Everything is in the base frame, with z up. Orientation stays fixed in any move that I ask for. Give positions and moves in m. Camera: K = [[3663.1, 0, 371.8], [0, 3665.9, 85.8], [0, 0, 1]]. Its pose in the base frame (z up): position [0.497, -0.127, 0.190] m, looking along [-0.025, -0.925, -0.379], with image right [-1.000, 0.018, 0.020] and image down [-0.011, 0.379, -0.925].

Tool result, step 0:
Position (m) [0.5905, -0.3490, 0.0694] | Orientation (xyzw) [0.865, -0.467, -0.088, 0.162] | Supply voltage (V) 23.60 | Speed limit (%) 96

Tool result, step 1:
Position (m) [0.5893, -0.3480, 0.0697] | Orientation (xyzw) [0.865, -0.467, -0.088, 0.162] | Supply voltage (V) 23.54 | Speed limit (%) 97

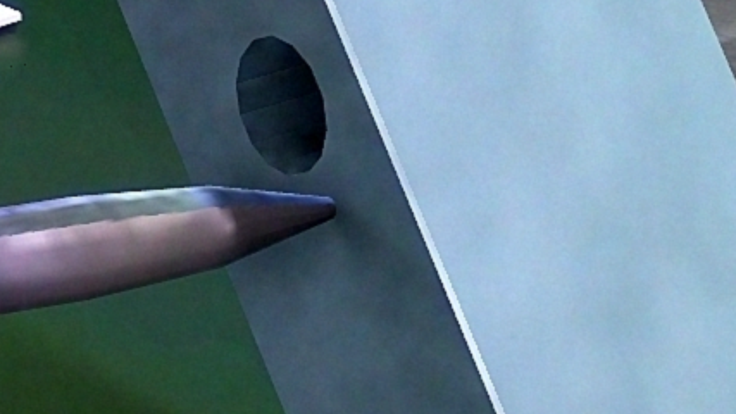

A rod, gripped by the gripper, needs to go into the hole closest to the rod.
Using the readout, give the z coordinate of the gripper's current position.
0.0697 m
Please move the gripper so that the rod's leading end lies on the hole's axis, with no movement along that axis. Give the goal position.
[0.5940, -0.3538, 0.0765]
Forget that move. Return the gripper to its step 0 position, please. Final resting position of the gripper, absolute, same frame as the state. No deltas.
[0.5905, -0.3490, 0.0694]
